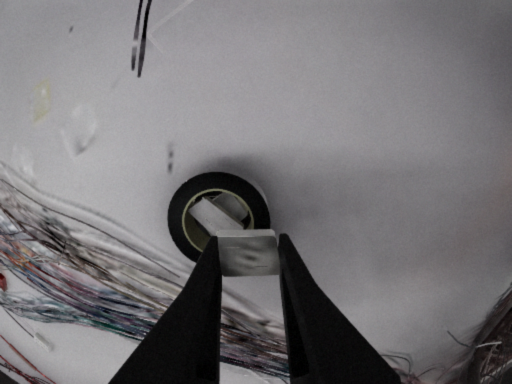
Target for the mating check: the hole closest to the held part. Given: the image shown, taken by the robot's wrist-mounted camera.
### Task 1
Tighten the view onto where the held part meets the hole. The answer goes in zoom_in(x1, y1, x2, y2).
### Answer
zoom_in(170, 140, 360, 330)
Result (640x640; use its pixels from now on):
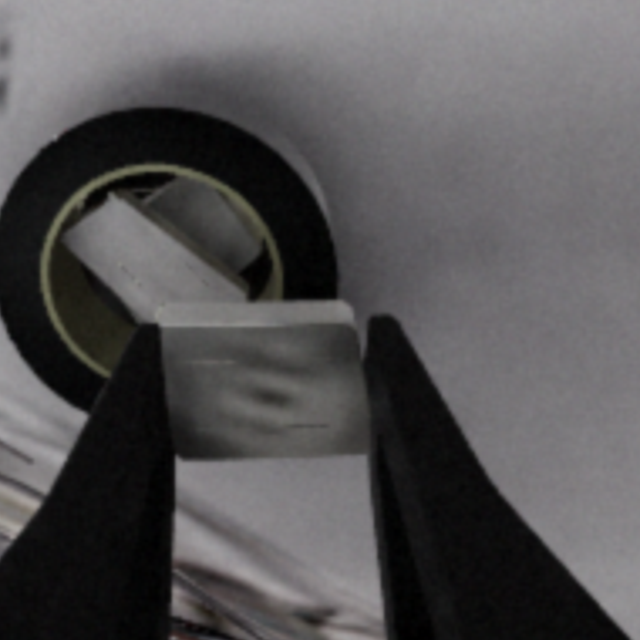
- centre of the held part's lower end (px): (268,366)
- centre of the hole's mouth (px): (159,285)
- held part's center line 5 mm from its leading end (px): (268,382)
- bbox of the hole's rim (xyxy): [49, 171, 275, 386]
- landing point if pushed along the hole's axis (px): (269,312)
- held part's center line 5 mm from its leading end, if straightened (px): (267,382)
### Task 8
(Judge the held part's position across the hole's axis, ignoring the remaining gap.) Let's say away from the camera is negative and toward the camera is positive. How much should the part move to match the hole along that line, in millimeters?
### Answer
+1.0 mm
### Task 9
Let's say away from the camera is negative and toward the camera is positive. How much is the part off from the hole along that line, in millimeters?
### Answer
-1.0 mm
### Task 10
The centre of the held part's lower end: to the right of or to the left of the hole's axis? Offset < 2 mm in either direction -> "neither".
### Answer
right
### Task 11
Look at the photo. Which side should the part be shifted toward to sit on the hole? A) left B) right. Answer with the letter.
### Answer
A
